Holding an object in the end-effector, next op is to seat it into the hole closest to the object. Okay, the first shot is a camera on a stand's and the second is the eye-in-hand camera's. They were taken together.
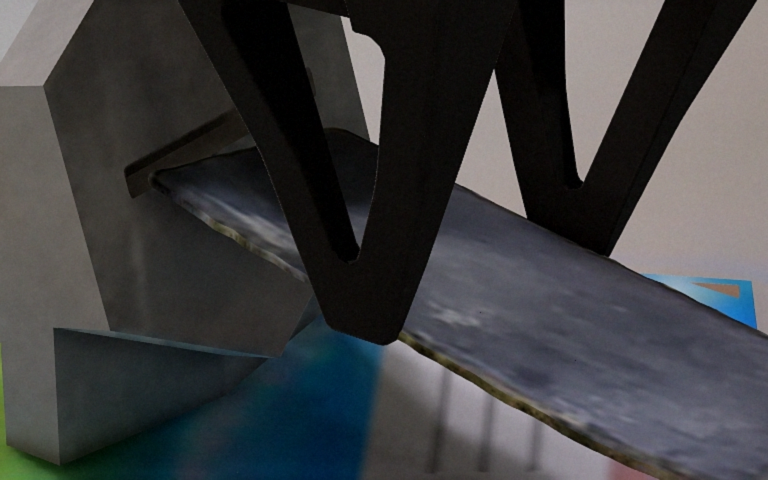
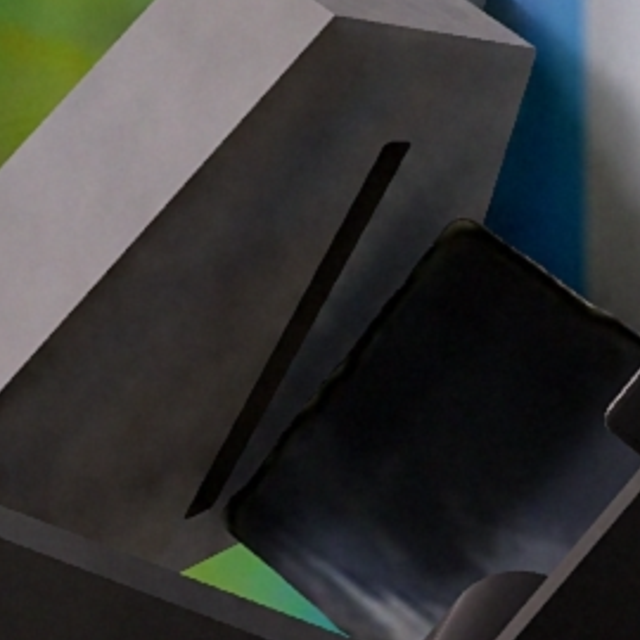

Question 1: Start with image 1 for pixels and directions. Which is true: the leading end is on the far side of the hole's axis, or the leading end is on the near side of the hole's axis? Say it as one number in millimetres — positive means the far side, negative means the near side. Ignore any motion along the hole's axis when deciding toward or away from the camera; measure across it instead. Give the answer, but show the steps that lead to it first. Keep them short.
Image 1: leading end at (239, 151), hole at (223, 130)
Image 2: leading end at (327, 369), hole at (290, 341)
Let g be the gap along the axis, d the offset away from image 1's camera, and s the offset downward in image 1
s ≈ 4.1 mm
In image 1 it looks 3.0 mm out along the axis: 0.74 g + 0.67 d = 3.0
In image 2 it looks -0.1 mm across the axis (down is positive): -0.99 d - 0.13 s = -0.1
Solving: g = 4.5 mm, d = -0.4 mm
Answer: -0.4

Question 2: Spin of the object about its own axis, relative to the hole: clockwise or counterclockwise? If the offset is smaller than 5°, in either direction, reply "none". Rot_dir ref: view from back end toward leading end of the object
clockwise

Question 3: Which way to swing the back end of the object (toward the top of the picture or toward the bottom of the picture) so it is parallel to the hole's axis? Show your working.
Leading end at (239, 151)
50 mm back along its center line: (430, 252)
If it were straight, that would be at (444, 151)
The difference has a component of 100.7 px toward the bottom of the picture
At about 5.51 px/mm, that's 100.7 / 5.51 = 18.3 mm
Its back end leans asin(18.3 / 50) = 21° that way, so its leading end points toward the top of the picture
Answer: up

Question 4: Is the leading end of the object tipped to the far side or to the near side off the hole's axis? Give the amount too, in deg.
0°

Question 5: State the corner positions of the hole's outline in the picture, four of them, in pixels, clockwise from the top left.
(122, 167), (309, 65), (317, 96), (131, 200)

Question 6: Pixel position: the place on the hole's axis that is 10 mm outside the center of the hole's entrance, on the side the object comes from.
(262, 130)

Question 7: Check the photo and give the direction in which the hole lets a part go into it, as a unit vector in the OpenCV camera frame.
[-0.77, -0.02, 0.63]

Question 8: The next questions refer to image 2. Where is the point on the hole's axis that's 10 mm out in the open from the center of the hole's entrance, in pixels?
(351, 391)

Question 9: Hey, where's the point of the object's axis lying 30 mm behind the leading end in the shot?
(518, 510)

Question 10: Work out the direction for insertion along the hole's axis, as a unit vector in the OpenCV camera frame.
[-0.76, -0.59, 0.25]

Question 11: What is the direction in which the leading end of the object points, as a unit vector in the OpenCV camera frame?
[-0.79, -0.60, -0.12]

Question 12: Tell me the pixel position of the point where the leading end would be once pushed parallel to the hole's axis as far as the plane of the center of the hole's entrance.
(301, 348)

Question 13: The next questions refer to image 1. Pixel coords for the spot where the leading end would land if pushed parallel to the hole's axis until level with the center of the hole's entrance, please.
(222, 151)
